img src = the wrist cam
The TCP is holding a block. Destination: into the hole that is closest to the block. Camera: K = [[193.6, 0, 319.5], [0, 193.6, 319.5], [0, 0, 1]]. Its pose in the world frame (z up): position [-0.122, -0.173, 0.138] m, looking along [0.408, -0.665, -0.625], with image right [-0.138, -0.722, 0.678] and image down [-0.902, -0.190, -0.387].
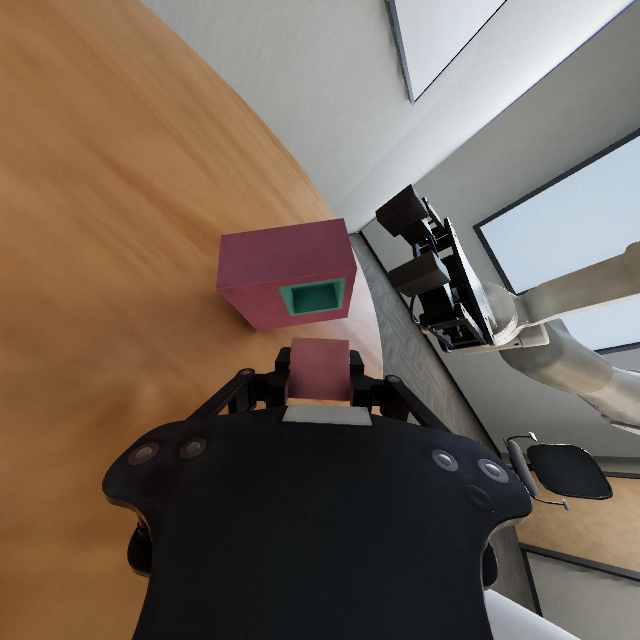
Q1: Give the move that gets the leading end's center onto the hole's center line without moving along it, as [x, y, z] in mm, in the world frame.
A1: [0.0, 1.5, 2.6]
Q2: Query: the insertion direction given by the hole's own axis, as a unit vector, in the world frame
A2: [1.00, 0.00, 0.00]
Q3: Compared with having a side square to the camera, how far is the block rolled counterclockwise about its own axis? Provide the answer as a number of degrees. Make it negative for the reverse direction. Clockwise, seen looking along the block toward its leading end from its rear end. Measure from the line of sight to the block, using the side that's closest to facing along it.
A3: -1
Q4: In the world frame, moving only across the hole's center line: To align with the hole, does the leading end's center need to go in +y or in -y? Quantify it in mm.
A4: +y, 1 mm
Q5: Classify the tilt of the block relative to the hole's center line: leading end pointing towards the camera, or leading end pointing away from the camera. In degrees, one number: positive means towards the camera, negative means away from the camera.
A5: -1
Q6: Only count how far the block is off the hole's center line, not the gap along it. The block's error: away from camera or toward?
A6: Away from the camera.
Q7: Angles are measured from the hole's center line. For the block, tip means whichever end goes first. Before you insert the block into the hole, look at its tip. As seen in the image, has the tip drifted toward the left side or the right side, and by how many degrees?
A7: The right side, 10 degrees
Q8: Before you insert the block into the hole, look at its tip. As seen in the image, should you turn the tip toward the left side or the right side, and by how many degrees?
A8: The left side, 10 degrees
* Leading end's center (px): (320, 346)
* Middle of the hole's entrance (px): (314, 299)
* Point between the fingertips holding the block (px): (319, 365)
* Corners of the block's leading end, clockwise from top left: (292, 336), (349, 339), (342, 354), (296, 352)
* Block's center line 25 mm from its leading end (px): (318, 391)
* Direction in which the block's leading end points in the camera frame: [0.04, -0.91, 0.42]
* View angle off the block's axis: 73°
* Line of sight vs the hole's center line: 60°
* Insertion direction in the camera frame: [-0.14, -0.90, 0.41]
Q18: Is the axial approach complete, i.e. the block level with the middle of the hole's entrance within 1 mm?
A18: No
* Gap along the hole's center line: 31 mm
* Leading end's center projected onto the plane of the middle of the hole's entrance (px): (313, 301)
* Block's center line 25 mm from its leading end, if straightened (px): (326, 390)
